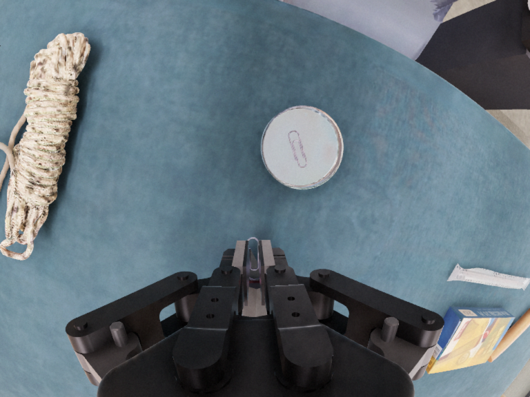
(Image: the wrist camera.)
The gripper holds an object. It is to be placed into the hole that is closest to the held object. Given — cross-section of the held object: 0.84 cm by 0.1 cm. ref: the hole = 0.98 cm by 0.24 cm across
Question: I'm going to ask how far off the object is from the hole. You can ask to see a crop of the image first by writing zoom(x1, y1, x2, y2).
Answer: zoom(200, 210, 300, 310)
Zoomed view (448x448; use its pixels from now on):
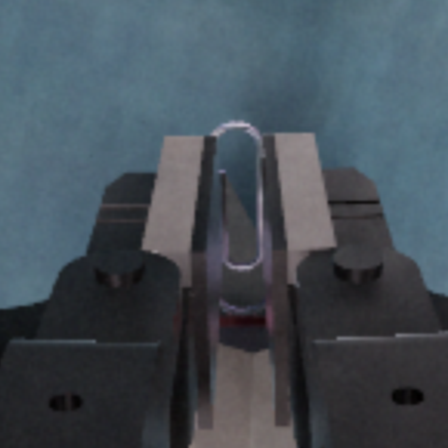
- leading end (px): x=244, y=315
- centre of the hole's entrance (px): x=248, y=321
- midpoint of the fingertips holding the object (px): x=241, y=225
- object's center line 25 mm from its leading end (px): x=239, y=148
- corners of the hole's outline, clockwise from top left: x=212, y=316, x=283, y=316, x=285, y=325, x=213, y=325
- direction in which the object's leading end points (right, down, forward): [0.02, 0.98, 0.20]
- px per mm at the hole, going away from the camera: 3.6
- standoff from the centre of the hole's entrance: 0.1 mm
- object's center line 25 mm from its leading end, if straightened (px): x=252, y=149
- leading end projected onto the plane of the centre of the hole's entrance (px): x=244, y=315
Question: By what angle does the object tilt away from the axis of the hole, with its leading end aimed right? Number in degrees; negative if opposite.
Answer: 4
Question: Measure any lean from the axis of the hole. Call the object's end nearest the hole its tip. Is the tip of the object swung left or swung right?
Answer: It's swung right.
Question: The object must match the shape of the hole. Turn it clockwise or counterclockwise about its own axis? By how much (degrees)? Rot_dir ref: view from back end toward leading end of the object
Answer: counterclockwise, 1°
